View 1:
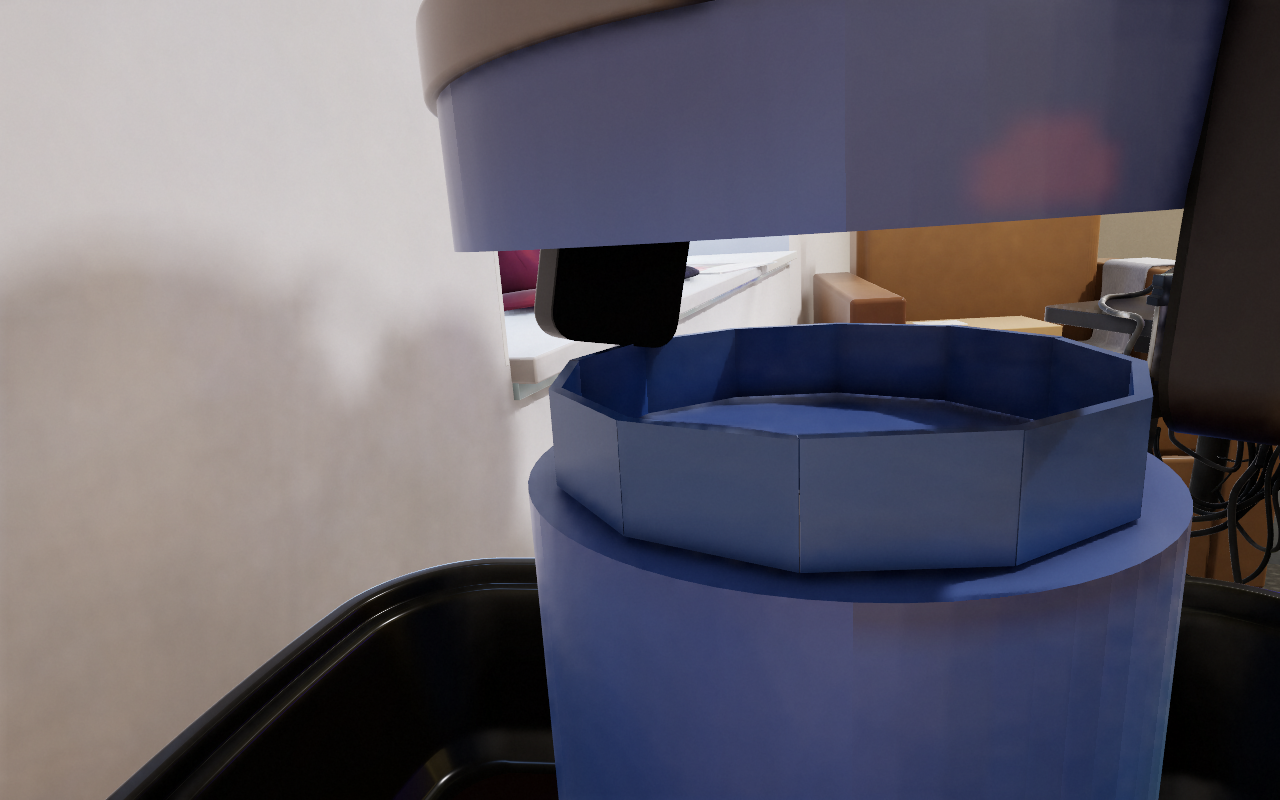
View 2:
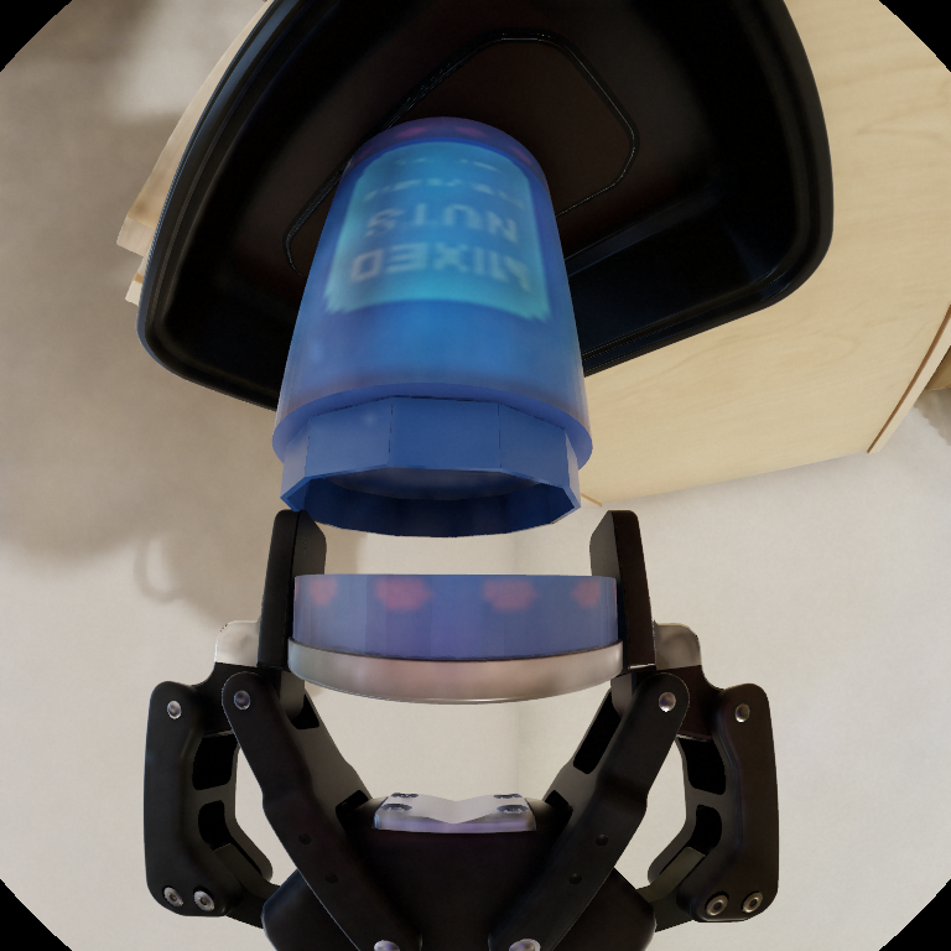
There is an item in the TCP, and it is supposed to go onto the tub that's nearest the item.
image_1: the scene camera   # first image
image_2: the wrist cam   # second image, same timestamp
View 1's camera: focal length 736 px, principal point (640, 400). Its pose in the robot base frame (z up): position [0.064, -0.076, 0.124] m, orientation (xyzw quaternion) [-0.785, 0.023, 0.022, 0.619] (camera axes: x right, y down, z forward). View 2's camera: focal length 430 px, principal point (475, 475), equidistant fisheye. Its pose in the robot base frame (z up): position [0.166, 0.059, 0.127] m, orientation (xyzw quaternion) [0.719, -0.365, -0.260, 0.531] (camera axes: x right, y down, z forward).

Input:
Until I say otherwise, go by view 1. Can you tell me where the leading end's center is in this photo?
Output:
(815, 227)
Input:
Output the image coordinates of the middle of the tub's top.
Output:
(824, 359)
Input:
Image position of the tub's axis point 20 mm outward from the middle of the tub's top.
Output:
(823, 186)
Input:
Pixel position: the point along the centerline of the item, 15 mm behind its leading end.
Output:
(813, 72)
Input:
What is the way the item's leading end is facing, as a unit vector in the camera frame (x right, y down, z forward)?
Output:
[0.07, 0.97, 0.22]
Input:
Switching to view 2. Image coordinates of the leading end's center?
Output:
(455, 586)
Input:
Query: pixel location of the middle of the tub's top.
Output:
(431, 514)
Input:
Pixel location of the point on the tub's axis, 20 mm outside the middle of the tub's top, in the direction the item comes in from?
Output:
(430, 604)
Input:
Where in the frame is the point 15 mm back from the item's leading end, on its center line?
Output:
(455, 649)
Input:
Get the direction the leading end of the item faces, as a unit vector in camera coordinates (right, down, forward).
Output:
[0.00, -0.95, 0.30]
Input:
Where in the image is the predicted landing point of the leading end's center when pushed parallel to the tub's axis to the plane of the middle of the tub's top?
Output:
(455, 521)
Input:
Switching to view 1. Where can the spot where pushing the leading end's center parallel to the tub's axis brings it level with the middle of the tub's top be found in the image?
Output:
(816, 375)
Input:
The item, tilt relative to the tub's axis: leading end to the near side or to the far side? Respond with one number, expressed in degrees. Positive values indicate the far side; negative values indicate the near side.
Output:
0
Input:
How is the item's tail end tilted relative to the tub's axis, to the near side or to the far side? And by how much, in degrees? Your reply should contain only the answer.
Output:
0 degrees
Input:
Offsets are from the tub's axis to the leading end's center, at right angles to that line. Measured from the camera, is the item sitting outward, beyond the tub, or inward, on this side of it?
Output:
Inward
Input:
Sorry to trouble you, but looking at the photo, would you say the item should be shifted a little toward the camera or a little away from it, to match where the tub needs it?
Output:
away
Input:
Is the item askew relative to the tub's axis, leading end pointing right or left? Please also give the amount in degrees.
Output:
0 degrees
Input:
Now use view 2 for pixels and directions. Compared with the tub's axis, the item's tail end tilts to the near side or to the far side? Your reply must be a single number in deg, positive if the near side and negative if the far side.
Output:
0
